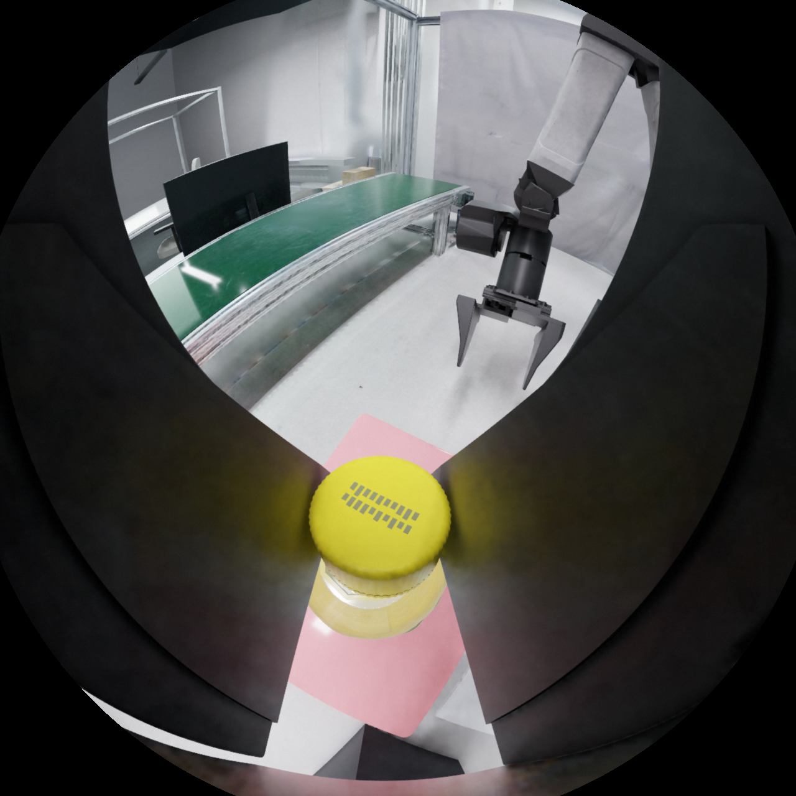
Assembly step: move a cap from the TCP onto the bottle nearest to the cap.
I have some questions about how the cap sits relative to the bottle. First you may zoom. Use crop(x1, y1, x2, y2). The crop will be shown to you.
crop(290, 450, 530, 690)
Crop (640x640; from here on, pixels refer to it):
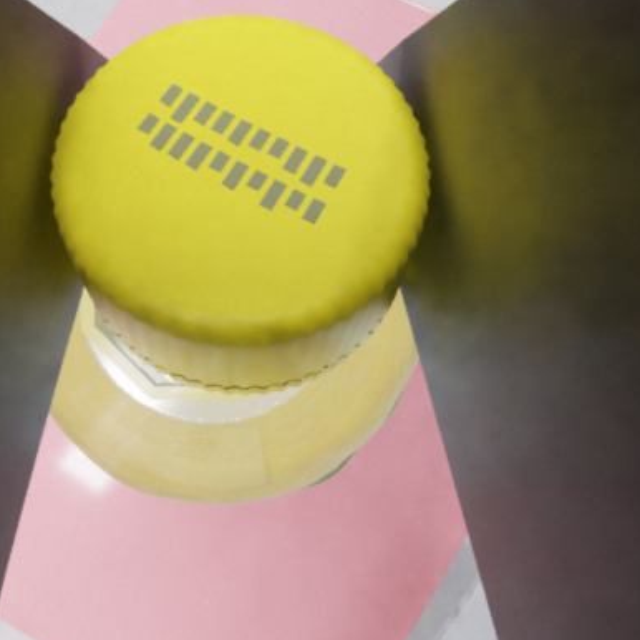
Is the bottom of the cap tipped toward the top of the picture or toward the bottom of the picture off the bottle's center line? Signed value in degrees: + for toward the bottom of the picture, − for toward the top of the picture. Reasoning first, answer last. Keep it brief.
Bottom at (242, 245)
10 mm back along its center line: (241, 204)
If it were straight, that would be at (240, 229)
The difference has a component of 25.1 px toward the top of the picture
At about 10.71 px/mm, that's 25.1 / 10.71 = 2.3 mm
Its top leans asin(2.3 / 10) = 13° that way, so its bottom points toward the bottom of the picture
Answer: +13
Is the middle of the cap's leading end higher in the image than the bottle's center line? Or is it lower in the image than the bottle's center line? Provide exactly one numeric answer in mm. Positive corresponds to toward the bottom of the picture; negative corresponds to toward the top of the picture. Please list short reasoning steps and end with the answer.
Bottom at (242, 245), bottle at (197, 286)
Gap along the axis ≈ 4.5 mm
Pushed straight on, it lands at (243, 250)
Its miss has a component of 37.5 px toward the top of the picture
Scale that way ≈ 9.09 px/mm
Offset = 37.5 / 9.09 = 4.1 mm
Answer: -4.1
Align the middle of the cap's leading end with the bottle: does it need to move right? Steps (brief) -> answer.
Bottom at (242, 245), bottle at (197, 286)
Gap along the axis ≈ 4.5 mm
Pushed straight on, it lands at (243, 250)
Its miss has a component of 45.2 px right
Scale that way ≈ 9.55 px/mm
Offset = 45.2 / 9.55 = 4.7 mm
Answer: No
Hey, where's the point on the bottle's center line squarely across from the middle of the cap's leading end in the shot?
(194, 282)
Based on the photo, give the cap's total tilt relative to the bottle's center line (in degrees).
14
